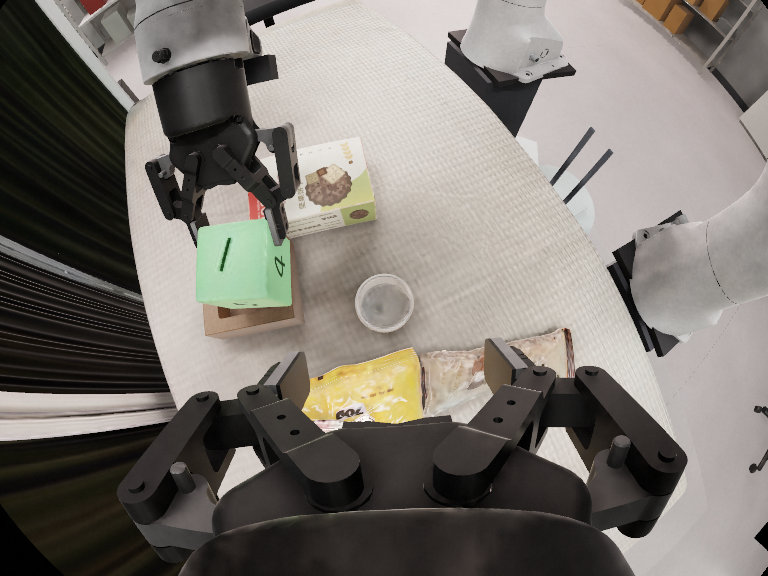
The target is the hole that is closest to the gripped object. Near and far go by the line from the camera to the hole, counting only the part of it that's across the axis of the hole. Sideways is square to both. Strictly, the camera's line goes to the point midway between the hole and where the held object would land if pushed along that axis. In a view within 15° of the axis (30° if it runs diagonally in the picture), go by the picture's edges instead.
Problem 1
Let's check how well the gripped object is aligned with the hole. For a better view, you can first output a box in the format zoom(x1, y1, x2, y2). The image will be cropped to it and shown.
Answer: zoom(150, 150, 350, 350)
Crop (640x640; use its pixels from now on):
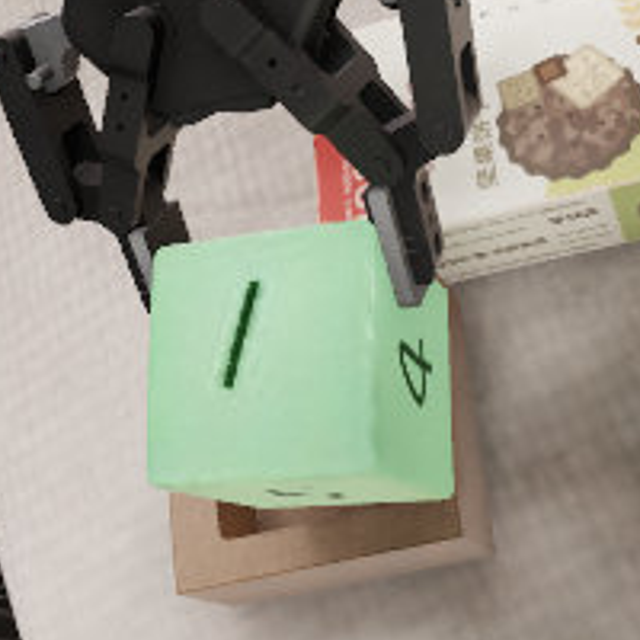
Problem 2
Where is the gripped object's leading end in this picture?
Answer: (350,398)
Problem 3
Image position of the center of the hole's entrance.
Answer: (296,427)
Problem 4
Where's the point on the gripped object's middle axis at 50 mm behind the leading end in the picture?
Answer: (282,367)
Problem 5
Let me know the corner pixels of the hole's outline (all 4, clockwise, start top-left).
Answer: (204,359), (380,312), (401,503), (216,542)
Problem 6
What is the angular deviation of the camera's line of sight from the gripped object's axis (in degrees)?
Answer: 26°
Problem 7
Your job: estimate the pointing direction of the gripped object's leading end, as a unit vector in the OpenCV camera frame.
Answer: [0.03, 0.14, 0.99]
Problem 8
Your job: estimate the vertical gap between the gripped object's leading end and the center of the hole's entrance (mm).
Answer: 22.9 mm
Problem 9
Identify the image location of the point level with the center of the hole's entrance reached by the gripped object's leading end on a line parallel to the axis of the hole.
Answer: (375,417)
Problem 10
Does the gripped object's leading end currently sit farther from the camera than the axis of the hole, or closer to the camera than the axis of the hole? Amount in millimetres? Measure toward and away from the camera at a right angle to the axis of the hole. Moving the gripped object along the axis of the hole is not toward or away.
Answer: closer, 25.2 mm
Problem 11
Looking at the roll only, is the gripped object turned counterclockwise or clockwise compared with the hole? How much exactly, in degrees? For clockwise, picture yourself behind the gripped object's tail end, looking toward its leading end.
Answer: clockwise, 9°
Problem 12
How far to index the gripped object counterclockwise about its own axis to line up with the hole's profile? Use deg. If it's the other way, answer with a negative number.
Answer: 9
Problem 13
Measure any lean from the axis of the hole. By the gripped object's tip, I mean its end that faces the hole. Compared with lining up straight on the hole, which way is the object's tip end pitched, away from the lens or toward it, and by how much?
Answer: Away from the lens, 3°
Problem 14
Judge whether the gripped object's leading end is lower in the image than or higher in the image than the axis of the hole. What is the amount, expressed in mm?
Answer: higher, 18.3 mm
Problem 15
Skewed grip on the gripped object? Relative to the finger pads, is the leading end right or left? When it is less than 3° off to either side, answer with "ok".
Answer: ok
